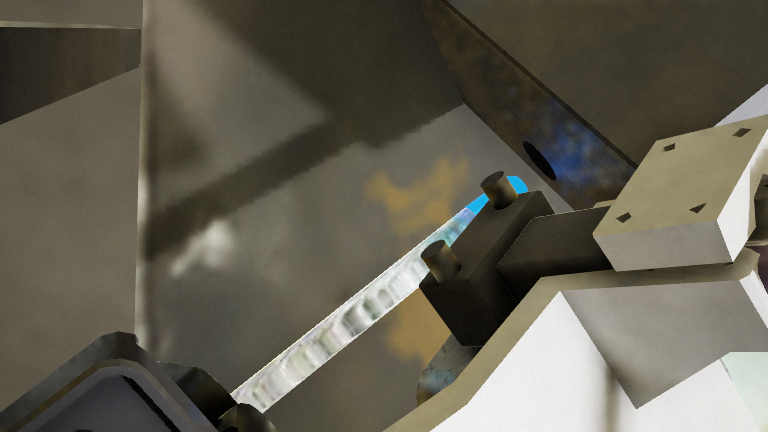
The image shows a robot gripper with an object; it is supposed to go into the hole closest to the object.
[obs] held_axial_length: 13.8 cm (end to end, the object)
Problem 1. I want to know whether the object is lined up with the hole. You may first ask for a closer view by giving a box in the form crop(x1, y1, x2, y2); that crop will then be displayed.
crop(440, 120, 630, 310)
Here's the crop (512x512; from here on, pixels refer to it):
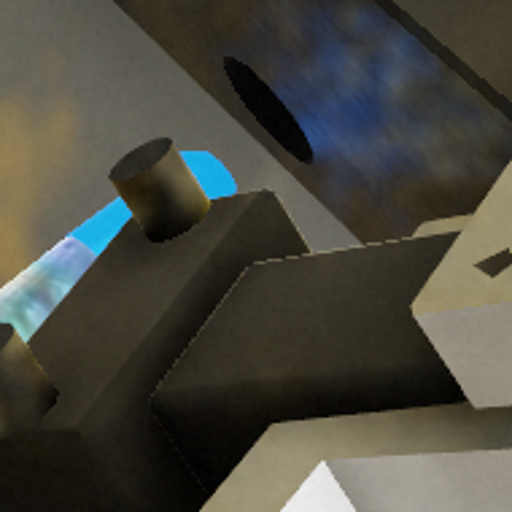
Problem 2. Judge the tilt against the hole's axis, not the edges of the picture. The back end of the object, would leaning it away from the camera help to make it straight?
Yes
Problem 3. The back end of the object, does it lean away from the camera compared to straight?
No
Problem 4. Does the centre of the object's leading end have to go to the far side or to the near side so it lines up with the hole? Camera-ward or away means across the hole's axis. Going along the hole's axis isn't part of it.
near side
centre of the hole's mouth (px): (267, 109)
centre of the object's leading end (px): (218, 172)
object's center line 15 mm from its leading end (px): (95, 270)
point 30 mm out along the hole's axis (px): (11, 313)
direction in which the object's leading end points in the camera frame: [0.78, -0.61, 0.14]
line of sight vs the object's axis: 72 degrees
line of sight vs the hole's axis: 78 degrees
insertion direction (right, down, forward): [0.78, -0.62, 0.01]
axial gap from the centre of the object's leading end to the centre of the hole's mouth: 7 mm
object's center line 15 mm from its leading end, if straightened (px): (91, 272)
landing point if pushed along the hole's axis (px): (274, 127)
